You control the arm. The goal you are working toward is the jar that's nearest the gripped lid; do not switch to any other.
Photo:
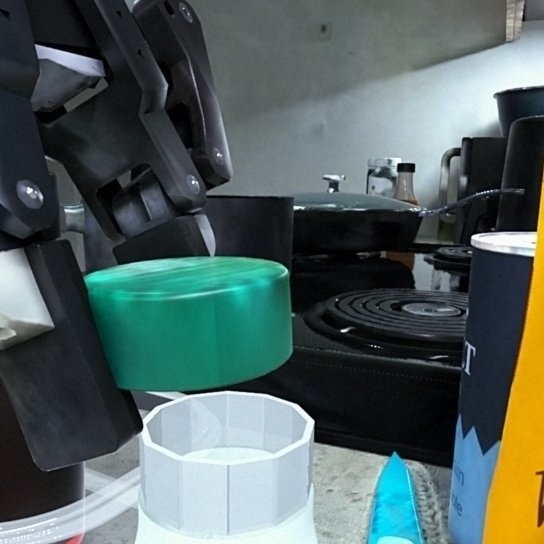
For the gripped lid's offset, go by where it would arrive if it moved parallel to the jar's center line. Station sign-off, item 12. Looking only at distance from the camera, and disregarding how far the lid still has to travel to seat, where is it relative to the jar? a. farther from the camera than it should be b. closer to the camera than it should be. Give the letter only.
a
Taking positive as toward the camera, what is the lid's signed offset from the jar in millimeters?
-2.5 mm
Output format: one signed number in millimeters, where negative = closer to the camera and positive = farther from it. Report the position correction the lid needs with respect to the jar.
-2.5
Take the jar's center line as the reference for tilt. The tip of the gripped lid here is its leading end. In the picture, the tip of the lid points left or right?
right
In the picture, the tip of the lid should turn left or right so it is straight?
left
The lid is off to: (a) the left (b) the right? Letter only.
a
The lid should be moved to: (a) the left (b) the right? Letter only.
b
